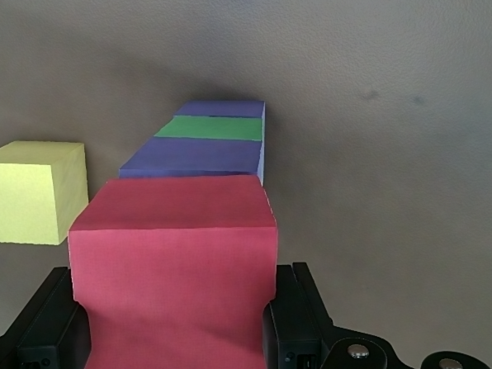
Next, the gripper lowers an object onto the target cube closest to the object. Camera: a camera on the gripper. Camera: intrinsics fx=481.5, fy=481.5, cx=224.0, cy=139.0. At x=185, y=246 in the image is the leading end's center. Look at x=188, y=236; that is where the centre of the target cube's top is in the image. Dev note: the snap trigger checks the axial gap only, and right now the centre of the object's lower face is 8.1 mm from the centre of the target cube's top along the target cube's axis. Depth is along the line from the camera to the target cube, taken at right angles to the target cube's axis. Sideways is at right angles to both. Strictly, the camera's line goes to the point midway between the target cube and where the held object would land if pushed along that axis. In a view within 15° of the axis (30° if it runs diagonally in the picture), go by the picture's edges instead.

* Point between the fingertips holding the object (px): x=181, y=284
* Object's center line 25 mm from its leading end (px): x=182, y=273
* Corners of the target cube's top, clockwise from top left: x=116, y=167, x=258, y=171, x=256, y=303, x=124, y=296
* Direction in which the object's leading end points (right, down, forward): [-0.04, -0.18, 0.98]
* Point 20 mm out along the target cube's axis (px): x=179, y=259
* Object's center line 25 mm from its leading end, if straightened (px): x=172, y=278
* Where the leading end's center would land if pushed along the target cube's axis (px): x=188, y=237
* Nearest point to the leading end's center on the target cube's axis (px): x=184, y=245
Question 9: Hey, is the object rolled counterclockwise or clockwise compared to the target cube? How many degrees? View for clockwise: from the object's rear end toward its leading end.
Counterclockwise, 1.1 degrees
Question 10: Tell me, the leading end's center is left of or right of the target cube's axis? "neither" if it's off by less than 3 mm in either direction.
neither
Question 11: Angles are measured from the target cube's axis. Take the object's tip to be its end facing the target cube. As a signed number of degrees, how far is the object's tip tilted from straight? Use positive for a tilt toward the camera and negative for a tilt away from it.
-6.5°
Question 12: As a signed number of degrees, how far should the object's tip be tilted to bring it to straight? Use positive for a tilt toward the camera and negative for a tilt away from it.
+6.5°
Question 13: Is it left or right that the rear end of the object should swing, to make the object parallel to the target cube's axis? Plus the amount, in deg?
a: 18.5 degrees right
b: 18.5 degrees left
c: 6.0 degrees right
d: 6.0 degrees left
d
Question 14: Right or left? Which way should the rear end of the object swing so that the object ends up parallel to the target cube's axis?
Left
